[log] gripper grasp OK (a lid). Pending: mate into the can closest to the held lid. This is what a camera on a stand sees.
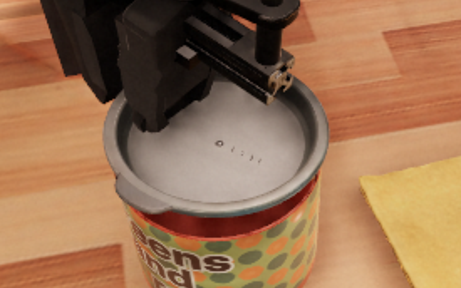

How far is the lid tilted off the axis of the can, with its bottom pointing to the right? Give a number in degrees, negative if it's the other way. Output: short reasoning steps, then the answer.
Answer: Bottom at (217, 141)
10 mm back along its center line: (216, 117)
If it were straight, that would be at (215, 119)
The difference has a component of 2.0 px to the right
At about 3.46 px/mm, that's 2.0 / 3.46 = 0.6 mm
Its top leans asin(0.6 / 10) = 3° that way, so its bottom points to the left
Answer: -3

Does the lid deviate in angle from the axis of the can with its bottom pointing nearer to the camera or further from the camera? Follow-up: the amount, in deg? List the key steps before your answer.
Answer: If it were straight, the lid would be seen about 41° from end-on
It's seen about 44° from end-on
Its top leans 44 - 41 = 3° further from the camera, so its bottom points nearer to the camera
Answer: 3° nearer
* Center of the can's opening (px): (218, 153)
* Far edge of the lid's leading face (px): (210, 80)
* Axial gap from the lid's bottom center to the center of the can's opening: 5.5 mm
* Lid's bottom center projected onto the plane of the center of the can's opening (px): (218, 153)
